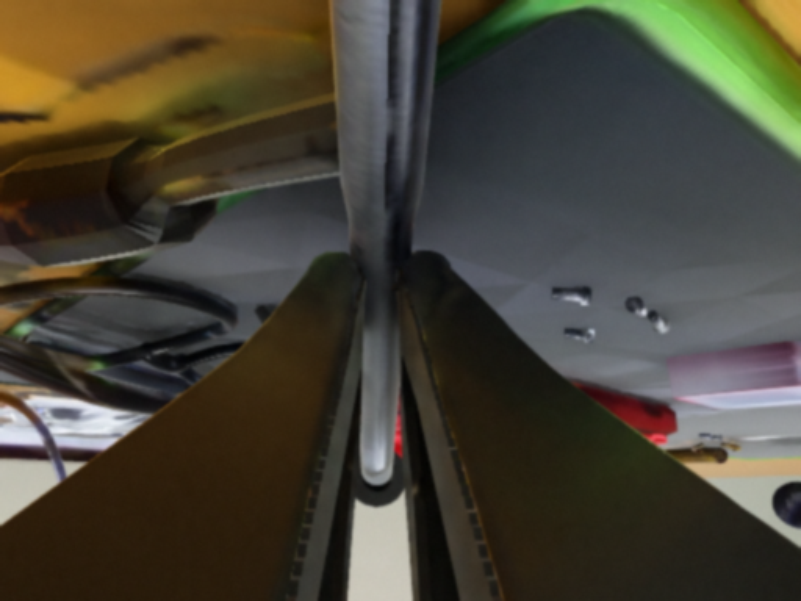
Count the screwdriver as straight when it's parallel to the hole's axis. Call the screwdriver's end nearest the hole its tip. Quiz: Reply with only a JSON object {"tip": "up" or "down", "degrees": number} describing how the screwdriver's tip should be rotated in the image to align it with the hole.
{"tip": "up", "degrees": 12.7}
